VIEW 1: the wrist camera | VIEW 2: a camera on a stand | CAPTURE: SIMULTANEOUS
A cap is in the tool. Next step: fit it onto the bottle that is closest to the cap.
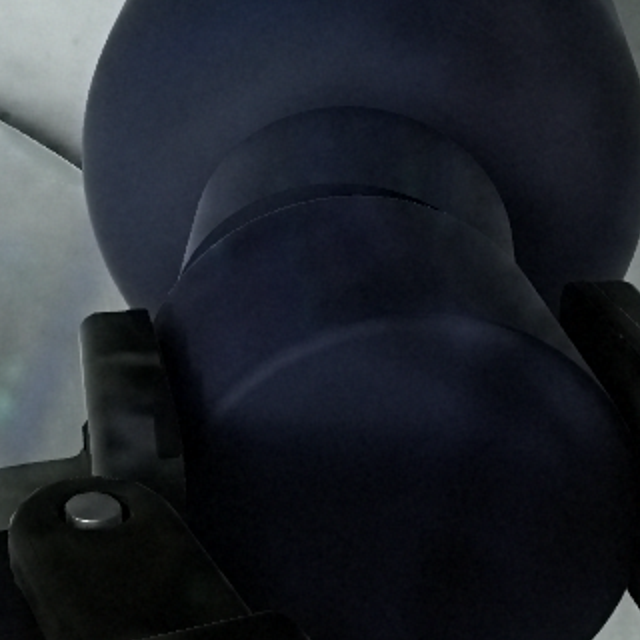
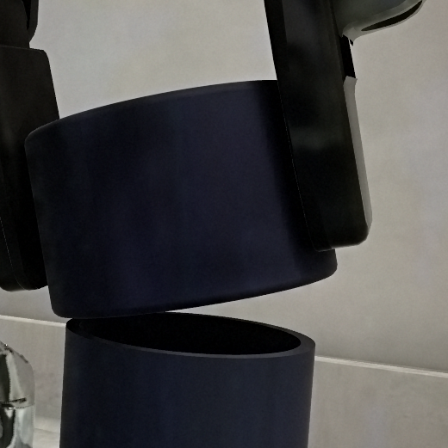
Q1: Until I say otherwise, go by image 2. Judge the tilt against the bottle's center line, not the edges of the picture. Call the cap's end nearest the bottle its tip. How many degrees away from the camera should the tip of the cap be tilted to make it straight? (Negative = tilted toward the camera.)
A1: 2°
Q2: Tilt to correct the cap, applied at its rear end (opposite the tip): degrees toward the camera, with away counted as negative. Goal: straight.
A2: 2°
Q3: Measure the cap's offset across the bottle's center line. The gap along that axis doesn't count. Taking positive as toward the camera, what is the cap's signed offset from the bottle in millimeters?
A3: -2 mm
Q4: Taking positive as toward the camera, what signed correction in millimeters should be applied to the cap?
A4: +2 mm
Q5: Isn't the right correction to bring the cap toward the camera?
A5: Yes
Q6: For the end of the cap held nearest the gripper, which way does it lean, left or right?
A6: left
